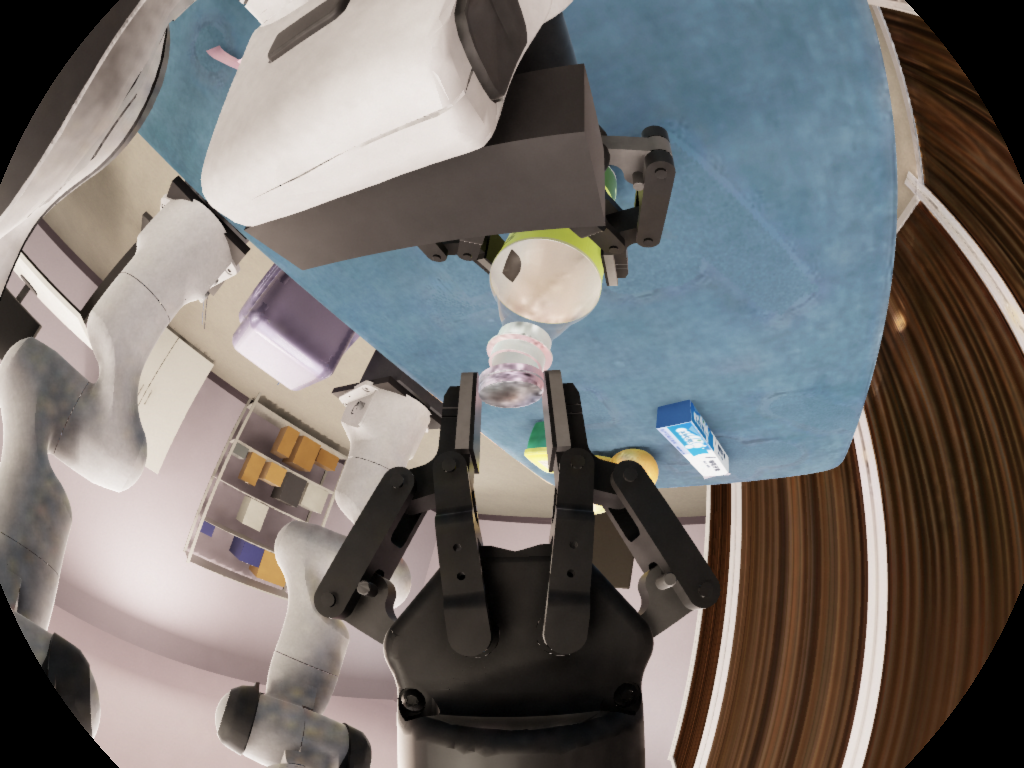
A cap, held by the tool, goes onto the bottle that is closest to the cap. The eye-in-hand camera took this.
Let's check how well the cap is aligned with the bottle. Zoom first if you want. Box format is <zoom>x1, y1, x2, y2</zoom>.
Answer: <zoom>450, 300, 570, 420</zoom>
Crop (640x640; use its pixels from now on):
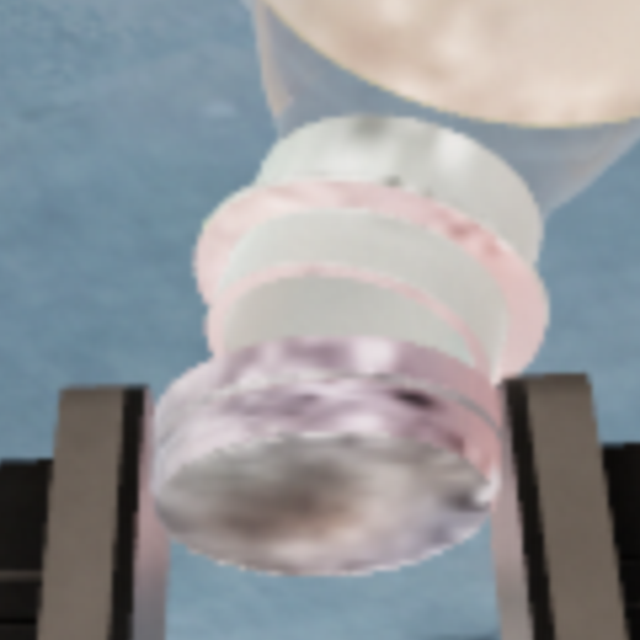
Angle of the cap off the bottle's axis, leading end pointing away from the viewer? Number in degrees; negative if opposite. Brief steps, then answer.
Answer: If it were straight, the cap would be seen about 58° from end-on
It's seen about 62° from end-on
Its rear end leans 62 - 58 = 4° away from the viewer, so its leading end points toward the viewer
Answer: -4
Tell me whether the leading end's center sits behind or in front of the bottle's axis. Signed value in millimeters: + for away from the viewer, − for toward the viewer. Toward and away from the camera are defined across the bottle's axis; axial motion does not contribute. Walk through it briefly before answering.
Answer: Leading end at (328, 420), bottle at (346, 358)
Gap along the axis ≈ 9.0 mm
Pushed straight on, it lands at (351, 332)
Its miss has a component of 26.6 px toward the viewer
Scale that way ≈ 6.76 px/mm
Offset = 26.6 / 6.76 = 3.9 mm
Answer: -3.9
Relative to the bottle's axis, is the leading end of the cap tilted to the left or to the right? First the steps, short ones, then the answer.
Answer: Leading end at (328, 420)
10 mm back along its center line: (331, 533)
If it were straight, that would be at (300, 525)
The difference has a component of 32.7 px to the right
At about 12.8 px/mm, that's 32.7 / 12.8 = 2.6 mm
Its rear end leans asin(2.6 / 10) = 15° that way, so its leading end points to the left
Answer: Left
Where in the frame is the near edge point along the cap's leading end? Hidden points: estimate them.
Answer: (354, 332)
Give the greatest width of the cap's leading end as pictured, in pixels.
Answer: 351 px
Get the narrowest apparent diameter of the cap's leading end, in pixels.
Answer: 164 px
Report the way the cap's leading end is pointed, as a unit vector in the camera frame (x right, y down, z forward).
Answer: [-0.03, -0.89, 0.45]
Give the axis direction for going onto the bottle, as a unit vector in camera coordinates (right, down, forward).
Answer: [0.22, -0.82, 0.52]
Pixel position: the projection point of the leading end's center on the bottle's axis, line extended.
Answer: (323, 446)
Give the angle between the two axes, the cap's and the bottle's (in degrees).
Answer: 15 degrees
